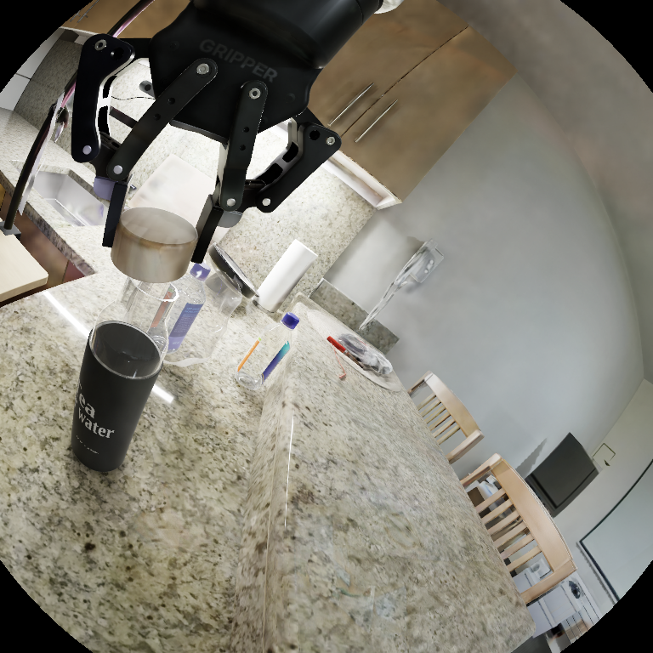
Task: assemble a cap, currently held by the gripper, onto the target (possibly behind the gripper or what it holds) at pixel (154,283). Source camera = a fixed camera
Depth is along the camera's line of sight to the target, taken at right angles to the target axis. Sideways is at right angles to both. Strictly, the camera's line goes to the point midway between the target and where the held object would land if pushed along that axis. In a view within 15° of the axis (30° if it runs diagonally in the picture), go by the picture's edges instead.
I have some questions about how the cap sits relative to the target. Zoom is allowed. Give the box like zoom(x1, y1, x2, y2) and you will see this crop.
zoom(0, 180, 220, 400)
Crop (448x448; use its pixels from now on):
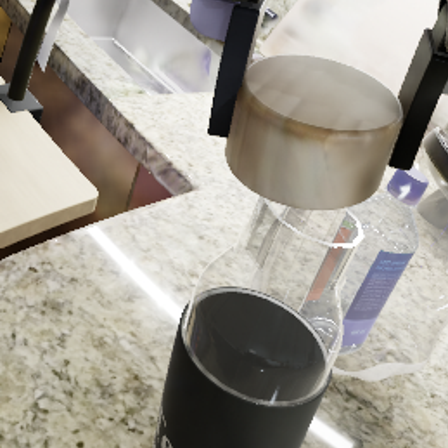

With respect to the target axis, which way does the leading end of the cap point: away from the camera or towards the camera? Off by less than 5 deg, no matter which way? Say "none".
Away

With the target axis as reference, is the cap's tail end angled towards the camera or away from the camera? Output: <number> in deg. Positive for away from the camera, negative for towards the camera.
-11

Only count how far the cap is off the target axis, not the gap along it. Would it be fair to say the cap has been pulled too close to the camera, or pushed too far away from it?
pulled

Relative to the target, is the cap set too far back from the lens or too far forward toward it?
Too far forward toward the lens, 35.6 mm.

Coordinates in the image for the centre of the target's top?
(314, 211)

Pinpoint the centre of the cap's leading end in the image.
(304, 160)

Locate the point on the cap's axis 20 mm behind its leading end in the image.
(321, 99)

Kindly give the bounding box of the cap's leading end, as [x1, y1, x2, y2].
[224, 118, 380, 211]

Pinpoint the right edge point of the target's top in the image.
(363, 236)

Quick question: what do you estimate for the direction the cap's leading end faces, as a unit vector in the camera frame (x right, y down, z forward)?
[-0.52, 0.72, 0.46]

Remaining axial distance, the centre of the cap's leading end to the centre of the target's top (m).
0.0292 m

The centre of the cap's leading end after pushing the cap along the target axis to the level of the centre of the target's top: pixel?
(266, 241)
